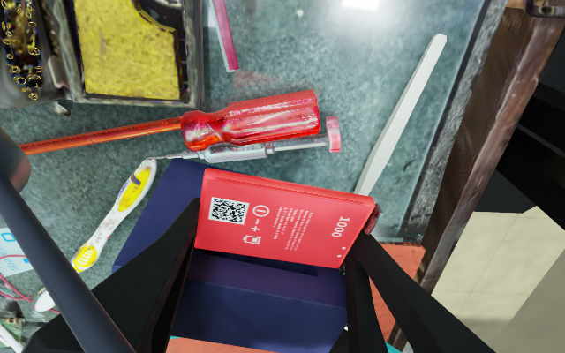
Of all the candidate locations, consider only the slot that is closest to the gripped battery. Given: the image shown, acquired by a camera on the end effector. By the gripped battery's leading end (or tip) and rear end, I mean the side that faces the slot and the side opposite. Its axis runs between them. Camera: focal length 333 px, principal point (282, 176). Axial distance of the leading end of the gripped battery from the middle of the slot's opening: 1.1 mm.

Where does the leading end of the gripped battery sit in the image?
(271, 256)
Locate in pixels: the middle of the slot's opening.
(243, 253)
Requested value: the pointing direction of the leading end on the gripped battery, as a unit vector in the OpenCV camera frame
[-0.24, 0.76, 0.60]
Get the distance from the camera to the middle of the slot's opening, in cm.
15.5 cm
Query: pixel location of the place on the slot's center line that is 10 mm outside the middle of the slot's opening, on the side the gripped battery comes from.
(248, 237)
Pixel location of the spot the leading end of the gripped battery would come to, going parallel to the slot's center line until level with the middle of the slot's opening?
(270, 258)
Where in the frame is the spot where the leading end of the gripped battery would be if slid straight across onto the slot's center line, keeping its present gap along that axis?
(243, 251)
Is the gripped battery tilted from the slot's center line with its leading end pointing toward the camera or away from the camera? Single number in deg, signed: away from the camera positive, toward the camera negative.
7
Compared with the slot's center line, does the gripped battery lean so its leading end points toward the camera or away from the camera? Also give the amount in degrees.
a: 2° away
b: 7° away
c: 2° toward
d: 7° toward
b
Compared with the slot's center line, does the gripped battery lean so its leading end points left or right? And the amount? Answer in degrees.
Right, 1°
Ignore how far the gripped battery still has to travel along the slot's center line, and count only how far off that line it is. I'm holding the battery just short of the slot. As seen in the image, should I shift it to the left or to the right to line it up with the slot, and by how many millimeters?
To the left, 12.7 mm
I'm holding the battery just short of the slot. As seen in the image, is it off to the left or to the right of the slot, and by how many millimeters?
To the right, 12.7 mm
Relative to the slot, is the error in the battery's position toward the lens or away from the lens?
Away from the lens
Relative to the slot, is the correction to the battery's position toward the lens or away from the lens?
Toward the lens
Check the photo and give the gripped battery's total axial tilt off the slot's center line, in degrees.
7°
